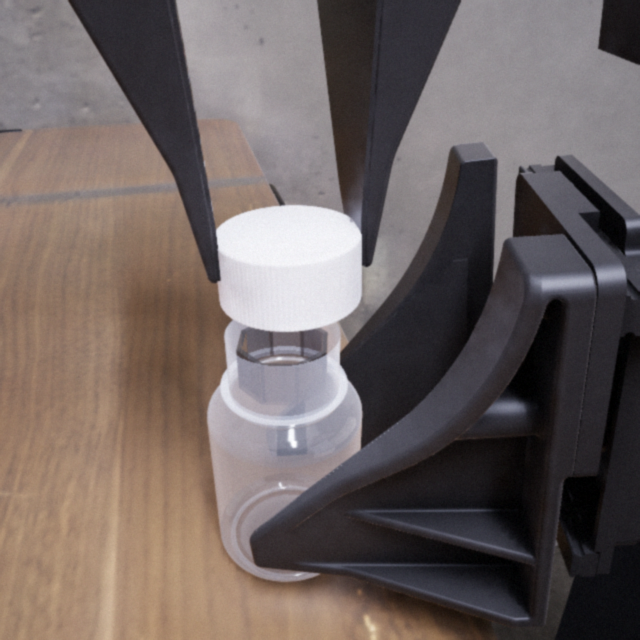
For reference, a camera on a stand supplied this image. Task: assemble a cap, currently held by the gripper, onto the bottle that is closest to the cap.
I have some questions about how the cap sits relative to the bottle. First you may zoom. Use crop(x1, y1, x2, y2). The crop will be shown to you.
crop(170, 190, 370, 390)
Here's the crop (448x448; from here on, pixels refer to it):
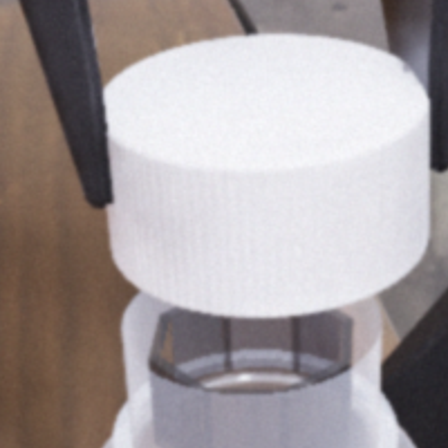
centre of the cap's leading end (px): (270, 234)
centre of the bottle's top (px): (252, 337)
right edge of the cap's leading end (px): (428, 226)
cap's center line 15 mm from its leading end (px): (264, 116)
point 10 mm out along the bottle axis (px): (249, 267)
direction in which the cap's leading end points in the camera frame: [0.02, 0.86, 0.52]
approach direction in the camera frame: [0.00, 0.86, 0.51]
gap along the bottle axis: 15.2 mm
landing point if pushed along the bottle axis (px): (273, 343)

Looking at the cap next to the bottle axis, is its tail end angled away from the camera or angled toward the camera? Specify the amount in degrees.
0 degrees

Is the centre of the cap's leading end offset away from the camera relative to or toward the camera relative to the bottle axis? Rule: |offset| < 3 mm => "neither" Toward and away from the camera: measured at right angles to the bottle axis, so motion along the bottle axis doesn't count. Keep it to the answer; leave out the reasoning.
neither

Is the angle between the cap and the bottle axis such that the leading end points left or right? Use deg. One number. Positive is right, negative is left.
1

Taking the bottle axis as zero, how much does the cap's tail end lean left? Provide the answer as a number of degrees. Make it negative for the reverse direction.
1

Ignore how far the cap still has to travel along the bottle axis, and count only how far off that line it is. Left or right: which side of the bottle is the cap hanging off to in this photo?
right

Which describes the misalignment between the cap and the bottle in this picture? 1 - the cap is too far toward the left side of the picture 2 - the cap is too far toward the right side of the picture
2
